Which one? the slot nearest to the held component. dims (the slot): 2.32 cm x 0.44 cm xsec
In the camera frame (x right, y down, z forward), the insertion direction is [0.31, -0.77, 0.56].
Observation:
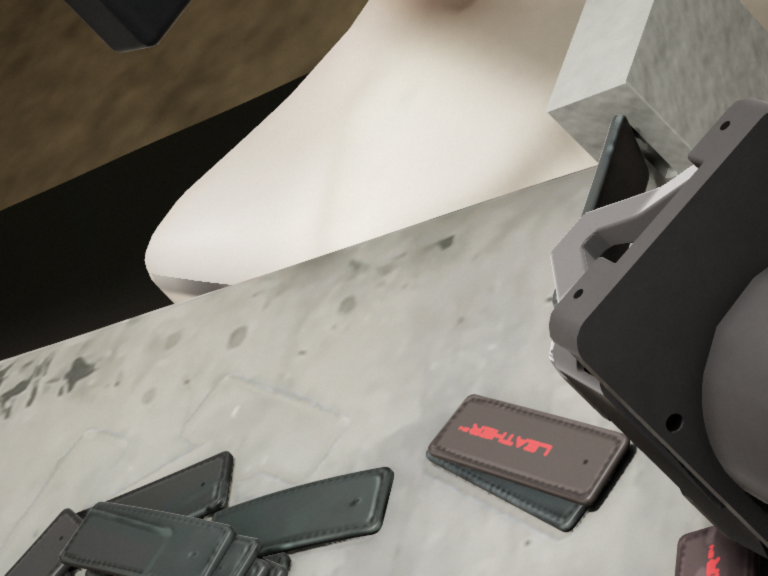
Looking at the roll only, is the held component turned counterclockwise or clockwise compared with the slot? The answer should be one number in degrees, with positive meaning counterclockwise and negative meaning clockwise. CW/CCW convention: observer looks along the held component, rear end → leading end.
-19.0
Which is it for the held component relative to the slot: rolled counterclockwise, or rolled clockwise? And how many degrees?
19.0° clockwise
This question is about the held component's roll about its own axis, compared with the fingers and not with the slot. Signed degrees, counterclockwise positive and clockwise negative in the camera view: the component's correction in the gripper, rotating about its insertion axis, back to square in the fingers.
19.8°
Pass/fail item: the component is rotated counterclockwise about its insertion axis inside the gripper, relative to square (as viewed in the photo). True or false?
False
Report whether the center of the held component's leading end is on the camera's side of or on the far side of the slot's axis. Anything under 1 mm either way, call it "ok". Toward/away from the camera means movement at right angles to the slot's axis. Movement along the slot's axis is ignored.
Camera's side
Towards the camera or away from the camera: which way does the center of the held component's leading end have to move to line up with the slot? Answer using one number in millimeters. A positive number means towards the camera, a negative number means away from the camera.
-4.5
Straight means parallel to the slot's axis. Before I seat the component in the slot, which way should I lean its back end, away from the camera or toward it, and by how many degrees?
Away from the camera, by 5.0 degrees.
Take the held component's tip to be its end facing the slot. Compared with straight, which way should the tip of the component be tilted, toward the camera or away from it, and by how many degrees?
Toward the camera, 5.0°
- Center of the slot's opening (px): (645, 148)
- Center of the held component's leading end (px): (632, 141)
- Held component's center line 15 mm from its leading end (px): (619, 183)
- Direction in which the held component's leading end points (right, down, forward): [0.29, -0.72, 0.63]
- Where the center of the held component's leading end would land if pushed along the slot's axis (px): (635, 133)
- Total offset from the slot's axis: 5.7 mm
